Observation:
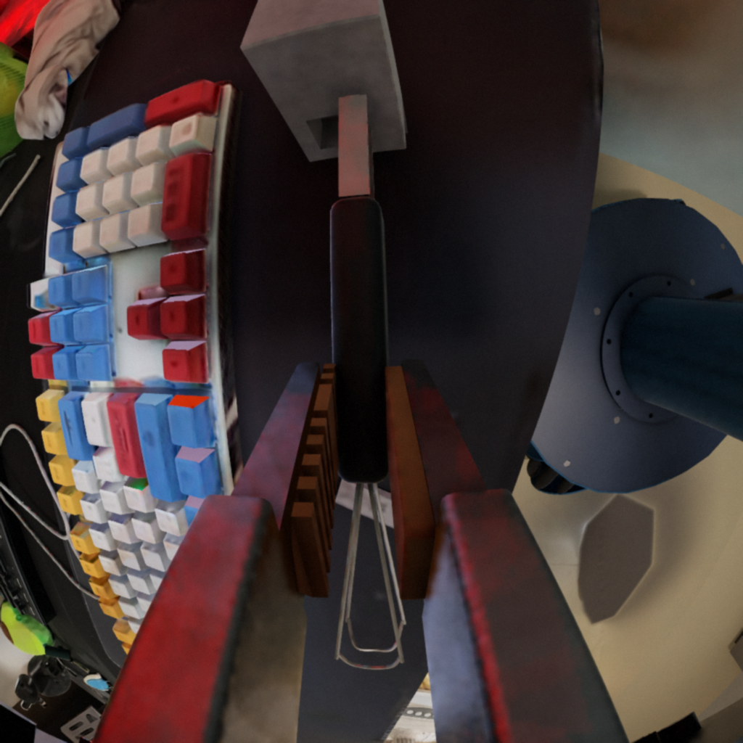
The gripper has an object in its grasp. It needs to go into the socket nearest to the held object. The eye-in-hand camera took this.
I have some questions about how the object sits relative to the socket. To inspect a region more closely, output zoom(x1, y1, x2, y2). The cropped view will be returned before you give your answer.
zoom(270, 0, 550, 280)
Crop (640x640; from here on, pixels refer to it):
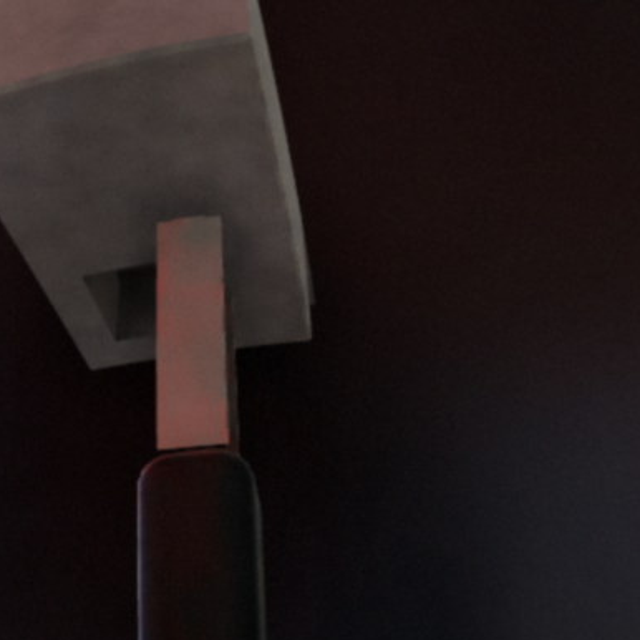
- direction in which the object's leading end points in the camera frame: [-0.03, -1.00, -0.03]
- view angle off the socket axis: 48°
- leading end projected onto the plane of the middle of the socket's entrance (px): (196, 206)

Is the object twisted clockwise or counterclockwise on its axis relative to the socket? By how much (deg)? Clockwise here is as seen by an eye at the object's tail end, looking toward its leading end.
clockwise, 4°

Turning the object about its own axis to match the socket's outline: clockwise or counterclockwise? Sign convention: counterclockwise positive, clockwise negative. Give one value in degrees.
4
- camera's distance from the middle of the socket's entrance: 10.9 cm
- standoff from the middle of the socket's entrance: 6.8 mm

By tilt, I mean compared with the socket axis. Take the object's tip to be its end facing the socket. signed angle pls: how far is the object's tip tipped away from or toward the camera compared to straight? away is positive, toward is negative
-6°

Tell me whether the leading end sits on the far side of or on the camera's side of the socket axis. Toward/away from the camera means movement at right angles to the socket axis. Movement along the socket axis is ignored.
camera's side

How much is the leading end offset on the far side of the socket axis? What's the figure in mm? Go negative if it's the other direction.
-17.0
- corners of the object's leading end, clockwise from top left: (157, 219), (219, 212), (231, 273), (175, 279)

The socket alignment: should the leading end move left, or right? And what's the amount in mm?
left, 6.6 mm

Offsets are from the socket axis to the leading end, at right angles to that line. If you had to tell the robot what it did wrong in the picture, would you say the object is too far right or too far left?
I'd say it's too far right.
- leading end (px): (196, 247)

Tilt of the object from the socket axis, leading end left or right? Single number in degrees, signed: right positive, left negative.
-1

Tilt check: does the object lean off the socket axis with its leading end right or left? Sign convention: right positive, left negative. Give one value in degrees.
-1
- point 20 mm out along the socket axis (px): (127, 434)
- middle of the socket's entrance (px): (134, 304)
